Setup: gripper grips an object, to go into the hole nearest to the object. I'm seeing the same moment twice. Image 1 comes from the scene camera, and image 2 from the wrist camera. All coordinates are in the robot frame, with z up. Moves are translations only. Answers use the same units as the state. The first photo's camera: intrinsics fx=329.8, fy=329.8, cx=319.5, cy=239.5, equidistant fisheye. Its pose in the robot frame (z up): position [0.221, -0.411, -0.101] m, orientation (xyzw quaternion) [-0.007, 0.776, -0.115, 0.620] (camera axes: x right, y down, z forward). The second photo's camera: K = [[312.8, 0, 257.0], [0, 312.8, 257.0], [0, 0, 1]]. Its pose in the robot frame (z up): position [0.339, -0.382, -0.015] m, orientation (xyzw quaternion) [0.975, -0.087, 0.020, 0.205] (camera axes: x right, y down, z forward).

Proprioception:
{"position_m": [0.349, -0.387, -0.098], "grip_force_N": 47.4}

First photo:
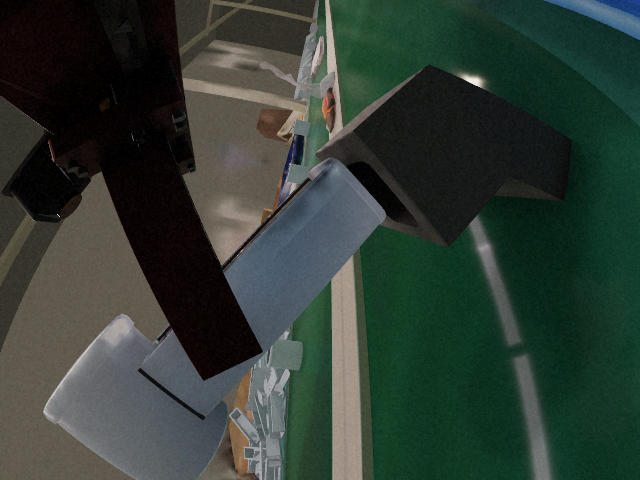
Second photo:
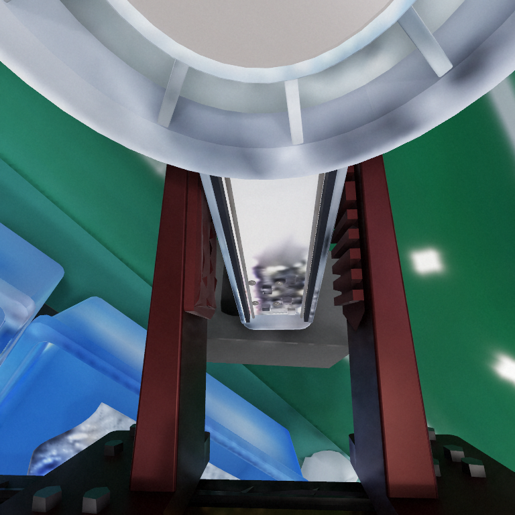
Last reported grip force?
47.4 N
